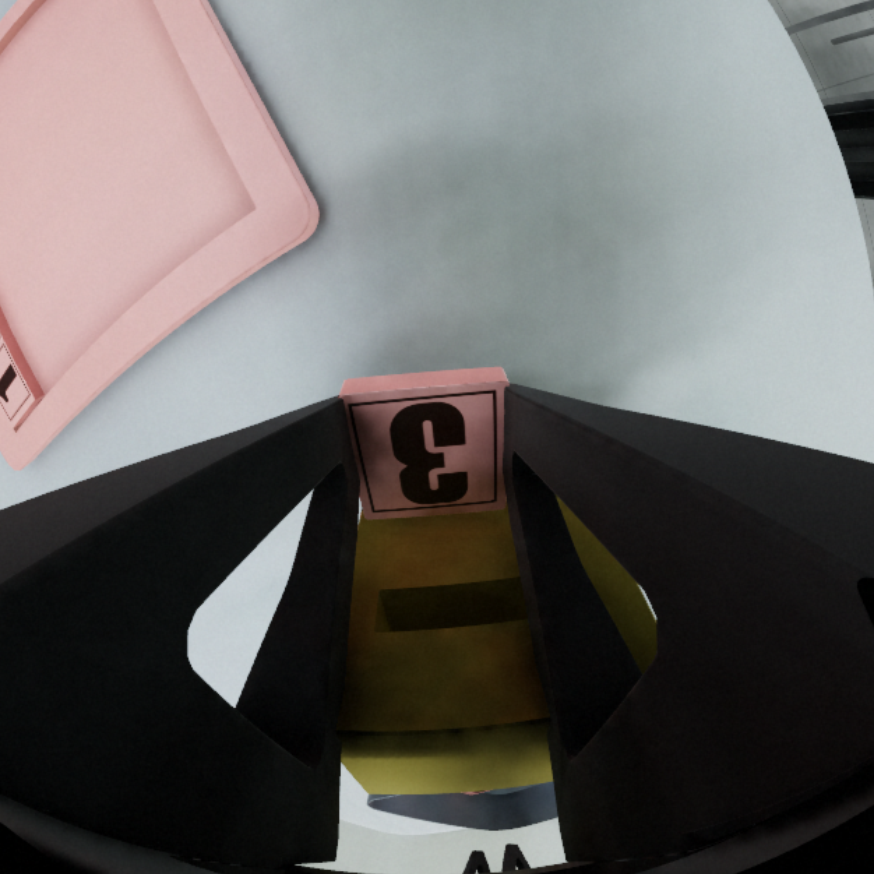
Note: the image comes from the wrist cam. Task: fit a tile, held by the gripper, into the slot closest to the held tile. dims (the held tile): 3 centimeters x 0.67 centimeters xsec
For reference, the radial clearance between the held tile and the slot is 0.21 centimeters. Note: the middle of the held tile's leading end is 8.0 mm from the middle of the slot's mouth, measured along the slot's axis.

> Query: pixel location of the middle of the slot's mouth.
(467, 603)
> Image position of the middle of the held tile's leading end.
(434, 505)
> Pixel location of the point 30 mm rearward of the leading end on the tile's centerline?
(422, 379)
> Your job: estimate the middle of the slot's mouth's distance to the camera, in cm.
8.2 cm
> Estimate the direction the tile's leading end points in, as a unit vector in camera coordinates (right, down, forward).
[0.07, 0.84, 0.54]
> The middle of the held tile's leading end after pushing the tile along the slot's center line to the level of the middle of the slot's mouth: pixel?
(438, 533)
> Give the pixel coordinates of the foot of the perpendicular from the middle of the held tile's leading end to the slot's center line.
(464, 574)
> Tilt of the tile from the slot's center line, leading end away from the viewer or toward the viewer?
away
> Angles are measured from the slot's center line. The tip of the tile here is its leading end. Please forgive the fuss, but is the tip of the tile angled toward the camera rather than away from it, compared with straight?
No
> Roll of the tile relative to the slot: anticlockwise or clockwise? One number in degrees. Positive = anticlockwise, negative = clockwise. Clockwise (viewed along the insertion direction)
1
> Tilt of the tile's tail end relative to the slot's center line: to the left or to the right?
right
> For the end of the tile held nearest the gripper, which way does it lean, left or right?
right
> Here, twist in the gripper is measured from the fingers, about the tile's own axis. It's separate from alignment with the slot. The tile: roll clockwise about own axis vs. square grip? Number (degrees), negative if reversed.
-1
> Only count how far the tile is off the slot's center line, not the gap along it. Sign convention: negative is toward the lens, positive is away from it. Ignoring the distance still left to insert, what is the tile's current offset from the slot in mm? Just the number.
22.1
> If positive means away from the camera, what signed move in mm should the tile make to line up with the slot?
-22.1 mm
